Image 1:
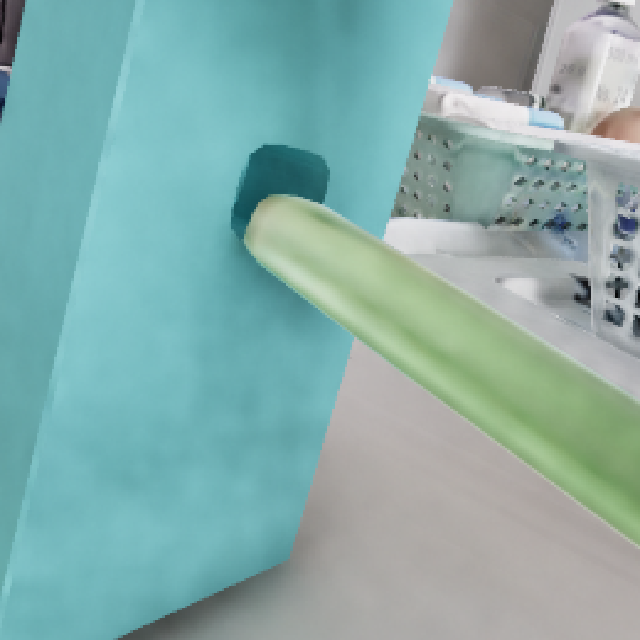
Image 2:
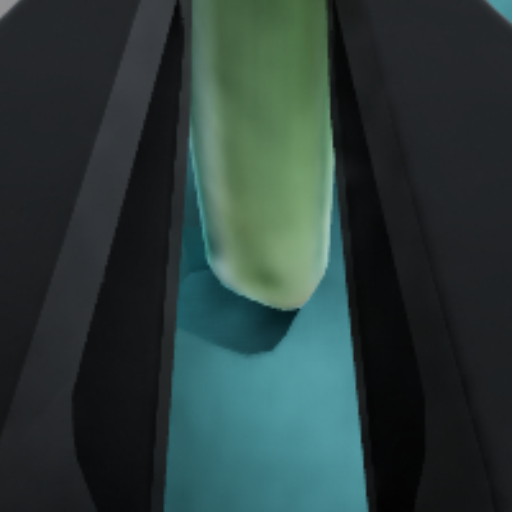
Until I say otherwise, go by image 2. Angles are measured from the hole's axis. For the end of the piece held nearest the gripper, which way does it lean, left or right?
right

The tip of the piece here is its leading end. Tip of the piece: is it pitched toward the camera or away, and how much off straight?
Toward, 12°

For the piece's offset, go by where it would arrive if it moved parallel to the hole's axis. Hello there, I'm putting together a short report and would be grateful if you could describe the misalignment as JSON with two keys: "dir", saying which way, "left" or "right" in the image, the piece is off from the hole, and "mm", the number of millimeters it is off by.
{"dir": "right", "mm": 6}

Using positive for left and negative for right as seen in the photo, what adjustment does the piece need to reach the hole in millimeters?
+6 mm

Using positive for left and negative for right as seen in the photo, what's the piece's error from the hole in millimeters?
-6 mm
